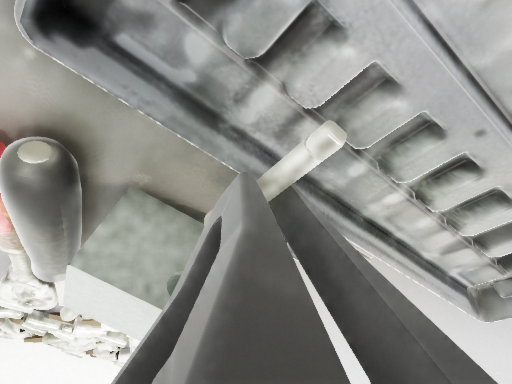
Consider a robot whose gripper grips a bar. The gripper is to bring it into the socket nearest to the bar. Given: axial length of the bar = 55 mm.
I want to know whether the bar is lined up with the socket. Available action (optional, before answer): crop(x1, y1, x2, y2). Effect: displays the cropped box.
crop(110, 100, 330, 320)
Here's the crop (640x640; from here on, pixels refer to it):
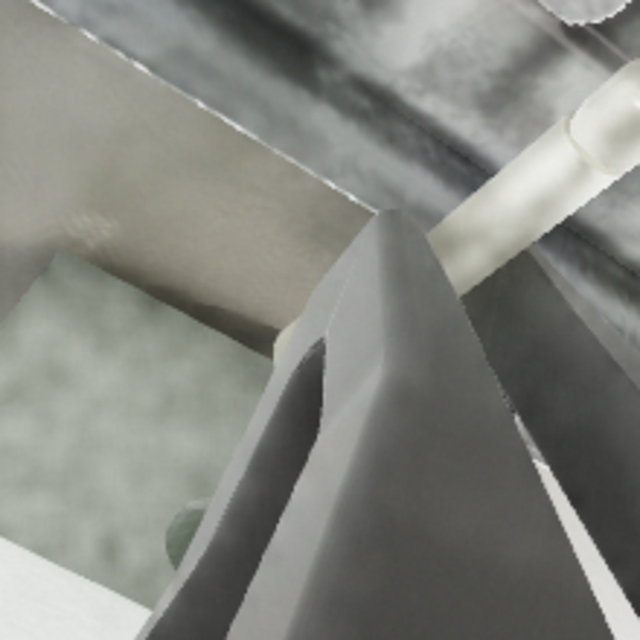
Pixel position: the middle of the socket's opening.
(223, 546)
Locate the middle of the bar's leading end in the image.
(312, 370)
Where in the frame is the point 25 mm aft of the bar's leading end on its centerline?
(431, 270)
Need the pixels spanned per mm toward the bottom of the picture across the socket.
7.3
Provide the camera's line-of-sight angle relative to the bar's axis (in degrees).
36.7
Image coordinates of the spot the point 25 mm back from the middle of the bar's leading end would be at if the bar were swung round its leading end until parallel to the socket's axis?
(402, 240)
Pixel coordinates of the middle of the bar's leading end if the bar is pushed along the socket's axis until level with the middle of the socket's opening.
(232, 485)
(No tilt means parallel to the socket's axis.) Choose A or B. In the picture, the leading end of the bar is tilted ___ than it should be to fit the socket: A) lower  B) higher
B
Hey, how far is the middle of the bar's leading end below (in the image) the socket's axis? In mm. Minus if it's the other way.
-9
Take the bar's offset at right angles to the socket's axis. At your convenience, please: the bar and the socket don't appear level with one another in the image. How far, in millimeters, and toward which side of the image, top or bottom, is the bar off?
Toward the top, 9 mm
